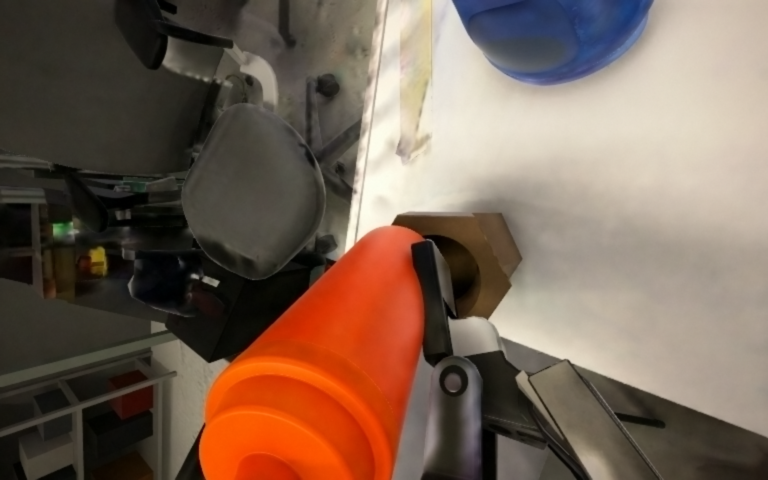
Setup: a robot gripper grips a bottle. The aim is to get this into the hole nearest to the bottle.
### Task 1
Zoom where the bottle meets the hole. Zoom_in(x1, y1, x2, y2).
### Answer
zoom_in(180, 10, 650, 480)
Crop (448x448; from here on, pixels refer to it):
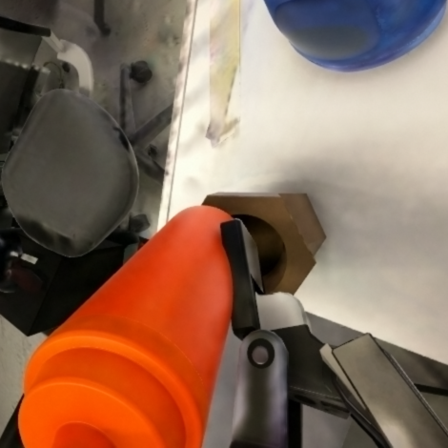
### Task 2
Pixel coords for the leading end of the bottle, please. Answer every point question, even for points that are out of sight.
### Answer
(204, 244)
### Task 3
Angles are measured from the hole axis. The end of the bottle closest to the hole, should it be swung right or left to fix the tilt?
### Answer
It should be swung left.
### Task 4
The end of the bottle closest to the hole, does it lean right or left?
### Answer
It leans right.
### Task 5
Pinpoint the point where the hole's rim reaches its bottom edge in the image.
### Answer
(240, 301)
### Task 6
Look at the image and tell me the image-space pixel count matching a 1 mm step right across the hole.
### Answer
2.4
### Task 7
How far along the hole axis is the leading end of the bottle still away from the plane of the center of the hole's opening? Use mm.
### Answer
Unclear from nearly end-on: probably 0 to 15 mm. A look from the side would settle it.
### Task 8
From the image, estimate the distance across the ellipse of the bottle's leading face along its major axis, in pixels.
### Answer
83
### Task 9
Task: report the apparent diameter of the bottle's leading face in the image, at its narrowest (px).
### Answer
76
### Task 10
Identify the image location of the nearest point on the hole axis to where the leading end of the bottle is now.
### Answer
(240, 260)
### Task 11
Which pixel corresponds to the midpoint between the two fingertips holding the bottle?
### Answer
(191, 244)
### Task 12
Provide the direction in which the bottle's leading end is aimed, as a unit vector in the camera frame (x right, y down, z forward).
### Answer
[0.23, -0.28, 0.93]
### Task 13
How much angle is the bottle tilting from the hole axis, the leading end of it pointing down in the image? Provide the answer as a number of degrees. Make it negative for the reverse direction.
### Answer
-10
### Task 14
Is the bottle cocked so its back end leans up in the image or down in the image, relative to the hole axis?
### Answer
down
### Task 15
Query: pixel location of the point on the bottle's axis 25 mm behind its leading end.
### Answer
(190, 270)
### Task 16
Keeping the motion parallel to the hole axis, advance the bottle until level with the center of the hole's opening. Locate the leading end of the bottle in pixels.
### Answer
(205, 243)
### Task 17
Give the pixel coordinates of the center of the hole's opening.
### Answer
(241, 258)
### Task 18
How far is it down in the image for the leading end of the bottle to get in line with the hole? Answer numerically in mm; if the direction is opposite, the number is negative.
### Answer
5.8
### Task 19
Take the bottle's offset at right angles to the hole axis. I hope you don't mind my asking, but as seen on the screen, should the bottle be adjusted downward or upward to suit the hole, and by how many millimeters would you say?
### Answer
Downward, 5.8 mm
